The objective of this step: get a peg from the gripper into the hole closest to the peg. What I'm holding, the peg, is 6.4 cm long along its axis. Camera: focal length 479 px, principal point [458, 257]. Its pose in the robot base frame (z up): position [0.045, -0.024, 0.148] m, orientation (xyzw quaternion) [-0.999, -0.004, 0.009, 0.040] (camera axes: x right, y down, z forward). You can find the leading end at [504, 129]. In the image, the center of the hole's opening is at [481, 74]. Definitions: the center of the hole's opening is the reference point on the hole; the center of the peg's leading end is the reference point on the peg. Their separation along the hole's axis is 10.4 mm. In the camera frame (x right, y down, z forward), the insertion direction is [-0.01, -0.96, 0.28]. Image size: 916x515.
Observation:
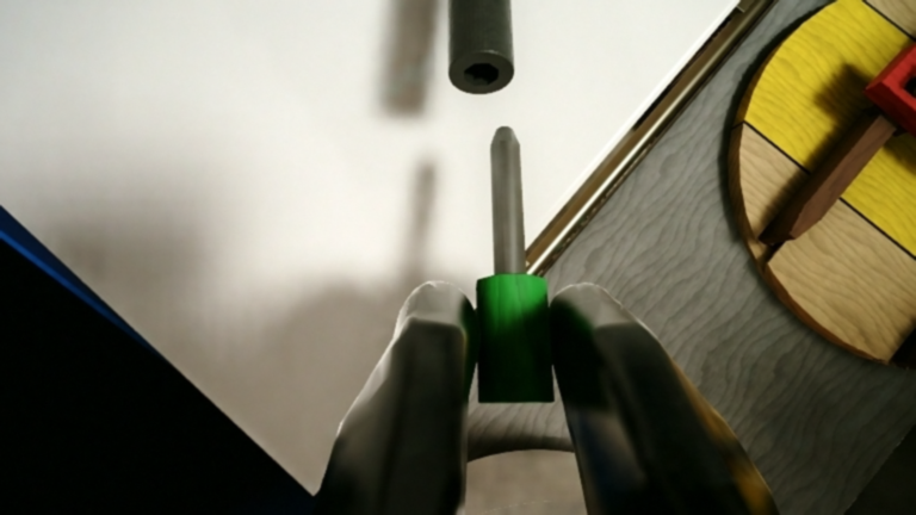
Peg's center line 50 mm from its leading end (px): [512, 334]
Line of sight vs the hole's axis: 53 deg
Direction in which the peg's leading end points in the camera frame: [-0.01, -0.95, 0.30]
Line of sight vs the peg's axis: 58 deg
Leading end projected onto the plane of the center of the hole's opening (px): [502, 93]
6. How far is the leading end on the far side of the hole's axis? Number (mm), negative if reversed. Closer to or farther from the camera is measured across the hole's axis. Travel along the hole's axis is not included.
8
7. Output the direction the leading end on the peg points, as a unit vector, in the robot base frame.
[-0.02, 0.97, -0.22]
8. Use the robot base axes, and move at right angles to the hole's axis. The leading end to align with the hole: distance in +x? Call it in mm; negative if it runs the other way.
-6
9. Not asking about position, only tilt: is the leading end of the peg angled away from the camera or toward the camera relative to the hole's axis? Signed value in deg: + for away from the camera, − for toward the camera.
1
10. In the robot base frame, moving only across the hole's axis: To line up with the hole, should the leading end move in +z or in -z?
+z
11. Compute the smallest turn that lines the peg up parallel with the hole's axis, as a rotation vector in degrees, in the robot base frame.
[1, 0, 0]
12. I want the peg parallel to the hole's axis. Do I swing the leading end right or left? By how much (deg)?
0 deg
